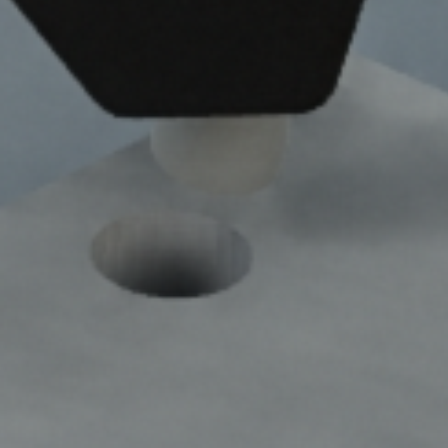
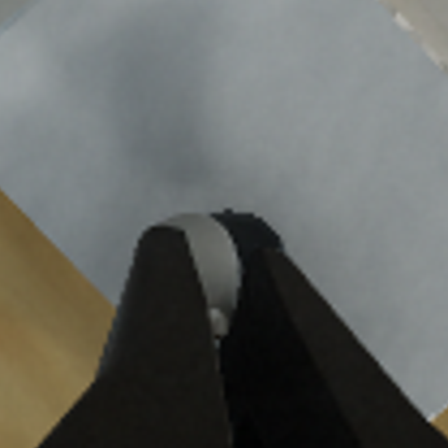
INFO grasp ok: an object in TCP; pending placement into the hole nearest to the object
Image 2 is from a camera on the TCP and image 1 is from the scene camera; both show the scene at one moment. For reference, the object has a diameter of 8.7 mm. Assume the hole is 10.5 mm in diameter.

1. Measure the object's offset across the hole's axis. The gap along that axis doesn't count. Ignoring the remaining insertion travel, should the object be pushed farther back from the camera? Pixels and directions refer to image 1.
No.
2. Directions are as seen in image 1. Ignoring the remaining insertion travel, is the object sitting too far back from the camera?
Yes.
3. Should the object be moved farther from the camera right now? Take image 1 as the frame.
No
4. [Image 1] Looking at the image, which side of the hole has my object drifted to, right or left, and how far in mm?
Right, 3 mm
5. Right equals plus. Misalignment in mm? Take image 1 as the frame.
3 mm
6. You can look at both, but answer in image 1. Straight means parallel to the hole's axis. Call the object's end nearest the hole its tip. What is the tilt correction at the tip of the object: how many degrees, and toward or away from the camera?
11° toward the camera
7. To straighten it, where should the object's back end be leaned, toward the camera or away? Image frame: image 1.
It should be leaned away from the camera.
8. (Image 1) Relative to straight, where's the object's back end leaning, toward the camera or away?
It's leaning toward the camera.
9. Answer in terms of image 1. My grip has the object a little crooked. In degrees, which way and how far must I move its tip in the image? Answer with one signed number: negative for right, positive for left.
-8°
